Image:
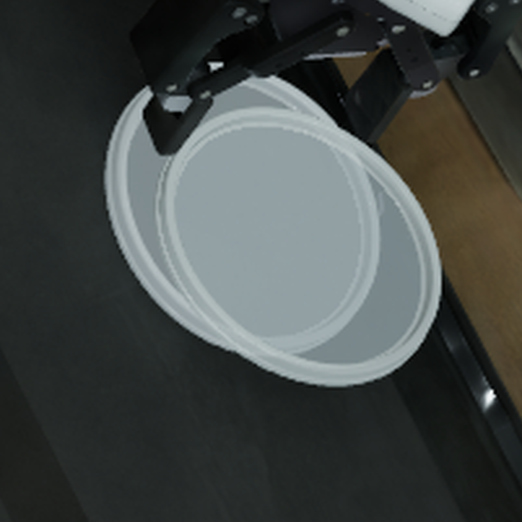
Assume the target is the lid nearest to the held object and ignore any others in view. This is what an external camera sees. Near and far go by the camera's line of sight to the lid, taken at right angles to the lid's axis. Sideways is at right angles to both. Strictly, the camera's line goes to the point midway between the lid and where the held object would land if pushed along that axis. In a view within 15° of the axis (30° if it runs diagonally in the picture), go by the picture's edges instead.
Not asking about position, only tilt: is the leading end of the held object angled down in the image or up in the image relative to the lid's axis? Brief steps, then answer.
Leading end at (296, 248)
10 mm back along its center line: (307, 234)
If it were straight, that would be at (309, 238)
The difference has a component of 4.2 px up in the image
At about 2.62 px/mm, that's 4.2 / 2.62 = 1.6 mm
Its back end leans asin(1.6 / 10) = 9° that way, so its leading end points down in the image
Final answer: Down
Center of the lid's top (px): (251, 202)
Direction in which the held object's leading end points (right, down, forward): [-0.45, 0.54, 0.71]
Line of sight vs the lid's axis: 39 deg
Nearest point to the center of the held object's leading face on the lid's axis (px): (266, 191)
